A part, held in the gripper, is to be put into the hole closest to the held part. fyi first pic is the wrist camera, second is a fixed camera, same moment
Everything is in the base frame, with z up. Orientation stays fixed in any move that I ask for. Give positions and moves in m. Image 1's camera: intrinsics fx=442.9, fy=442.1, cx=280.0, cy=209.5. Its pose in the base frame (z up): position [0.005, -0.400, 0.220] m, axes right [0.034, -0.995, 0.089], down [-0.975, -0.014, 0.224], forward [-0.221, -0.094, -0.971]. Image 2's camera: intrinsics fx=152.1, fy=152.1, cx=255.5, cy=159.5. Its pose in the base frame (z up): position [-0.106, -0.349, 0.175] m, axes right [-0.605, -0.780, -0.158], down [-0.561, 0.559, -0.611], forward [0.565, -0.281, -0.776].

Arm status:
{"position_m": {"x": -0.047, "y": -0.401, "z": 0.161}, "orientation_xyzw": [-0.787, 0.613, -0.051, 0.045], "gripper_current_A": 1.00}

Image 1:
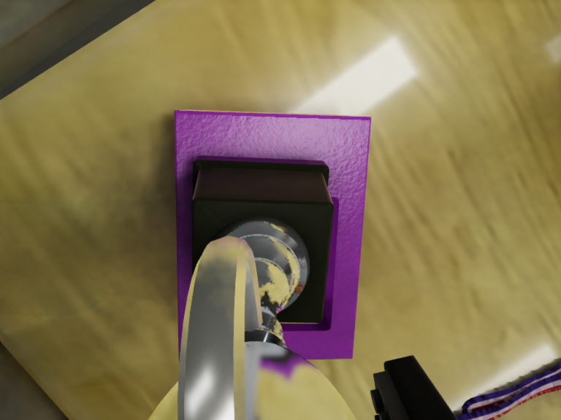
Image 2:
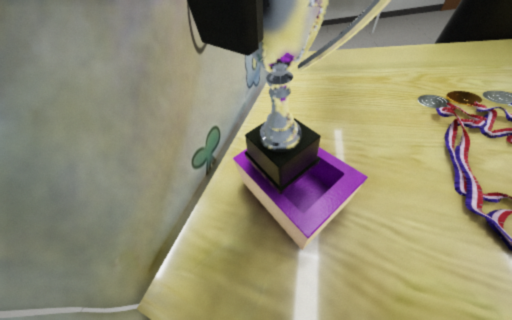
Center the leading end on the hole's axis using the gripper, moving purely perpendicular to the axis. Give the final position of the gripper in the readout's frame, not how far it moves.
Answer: {"x": -0.065, "y": -0.406, "z": 0.161}
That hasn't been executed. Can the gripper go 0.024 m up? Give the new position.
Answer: {"x": -0.047, "y": -0.401, "z": 0.185}
